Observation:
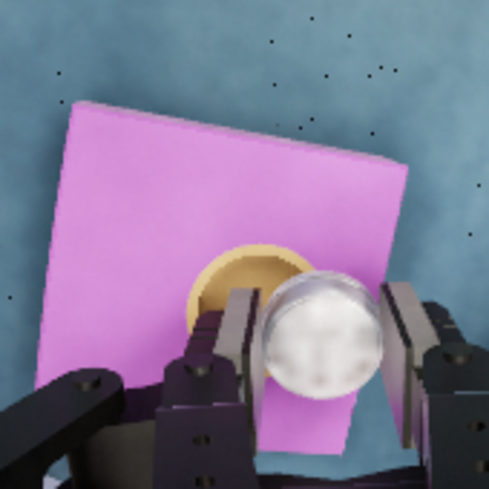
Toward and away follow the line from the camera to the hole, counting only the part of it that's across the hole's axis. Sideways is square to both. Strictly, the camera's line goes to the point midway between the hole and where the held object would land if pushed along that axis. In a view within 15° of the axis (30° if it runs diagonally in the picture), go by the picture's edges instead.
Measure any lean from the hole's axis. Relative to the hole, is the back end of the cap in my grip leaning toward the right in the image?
No
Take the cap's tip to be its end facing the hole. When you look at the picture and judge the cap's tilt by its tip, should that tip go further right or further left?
The tip should go further left.
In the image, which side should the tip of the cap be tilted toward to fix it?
Left
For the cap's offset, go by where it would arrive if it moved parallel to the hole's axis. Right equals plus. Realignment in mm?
-11 mm
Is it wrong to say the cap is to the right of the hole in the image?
No
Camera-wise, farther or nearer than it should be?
Farther
